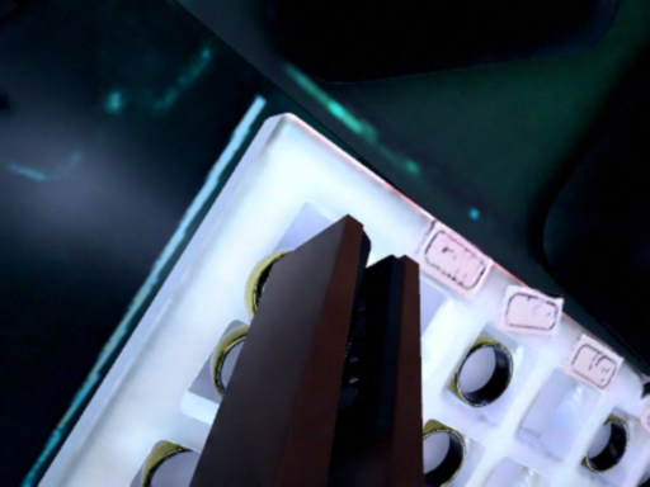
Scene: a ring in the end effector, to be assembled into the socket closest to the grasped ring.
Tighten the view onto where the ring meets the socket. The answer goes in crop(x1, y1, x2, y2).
crop(30, 60, 400, 430)
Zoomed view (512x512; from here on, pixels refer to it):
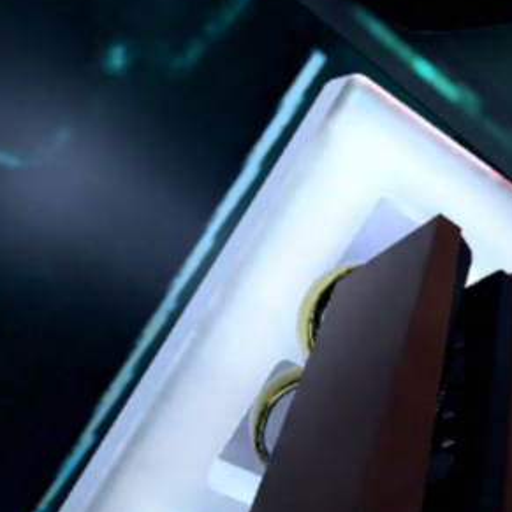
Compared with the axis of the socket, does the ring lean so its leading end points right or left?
left
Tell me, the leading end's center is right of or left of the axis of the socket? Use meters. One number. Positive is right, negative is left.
-0.0103
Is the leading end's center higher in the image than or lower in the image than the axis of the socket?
lower
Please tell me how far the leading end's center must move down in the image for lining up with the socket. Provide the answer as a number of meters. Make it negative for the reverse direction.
-0.0049
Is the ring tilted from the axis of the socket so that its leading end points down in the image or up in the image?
down
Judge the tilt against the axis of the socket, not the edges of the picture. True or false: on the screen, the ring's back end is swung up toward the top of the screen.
True
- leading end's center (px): (356, 324)
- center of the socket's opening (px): (402, 288)
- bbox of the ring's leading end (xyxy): [294, 260, 412, 387]
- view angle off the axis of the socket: 23 degrees
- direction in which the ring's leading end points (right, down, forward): [-0.46, -0.06, 0.89]
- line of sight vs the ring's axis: 25 degrees
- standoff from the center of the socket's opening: 0.0039 m
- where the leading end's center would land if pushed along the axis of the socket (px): (350, 318)
